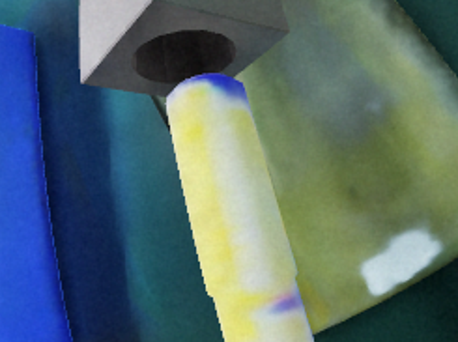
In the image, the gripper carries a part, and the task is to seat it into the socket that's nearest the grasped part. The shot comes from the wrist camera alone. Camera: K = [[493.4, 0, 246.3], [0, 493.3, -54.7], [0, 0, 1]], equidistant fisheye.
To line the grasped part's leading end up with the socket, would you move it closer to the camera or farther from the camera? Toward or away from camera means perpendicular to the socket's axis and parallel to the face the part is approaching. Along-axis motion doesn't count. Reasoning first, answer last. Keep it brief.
Leading end at (203, 86), socket at (184, 59)
Gap along the axis ≈ 3.4 mm
Pushed straight in, it lands at (201, 75)
Its miss has a component of 18.5 px farther from the camera
Scale that way ≈ 1.79 px/mm
Offset = 18.5 / 1.79 = 10.3 mm
Answer: Closer
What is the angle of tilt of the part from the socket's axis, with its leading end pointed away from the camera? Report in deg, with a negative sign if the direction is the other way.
-1
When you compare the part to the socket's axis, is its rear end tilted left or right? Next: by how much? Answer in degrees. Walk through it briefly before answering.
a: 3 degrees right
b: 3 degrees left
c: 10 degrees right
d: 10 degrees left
Leading end at (203, 86)
50 mm back along its center line: (250, 271)
If it were straight, that would be at (240, 273)
The difference has a component of 10.1 px right
At about 4.4 px/mm, that's 10.1 / 4.4 = 2.3 mm
Its rear end leans asin(2.3 / 50) = 3° that way, so its leading end points left
Answer: a
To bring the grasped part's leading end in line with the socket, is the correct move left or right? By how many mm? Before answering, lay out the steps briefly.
Leading end at (203, 86), socket at (184, 59)
Gap along the axis ≈ 3.4 mm
Pushed straight in, it lands at (201, 75)
Its miss has a component of 14.2 px right
Scale that way ≈ 3.84 px/mm
Offset = 14.2 / 3.84 = 3.7 mm
Answer: Left, 3.7 mm
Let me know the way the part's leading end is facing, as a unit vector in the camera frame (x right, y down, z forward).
[-0.25, -0.74, 0.63]
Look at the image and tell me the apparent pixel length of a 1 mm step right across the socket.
4.0
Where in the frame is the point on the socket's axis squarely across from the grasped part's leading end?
(186, 70)
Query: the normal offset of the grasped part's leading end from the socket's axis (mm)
11.0 mm
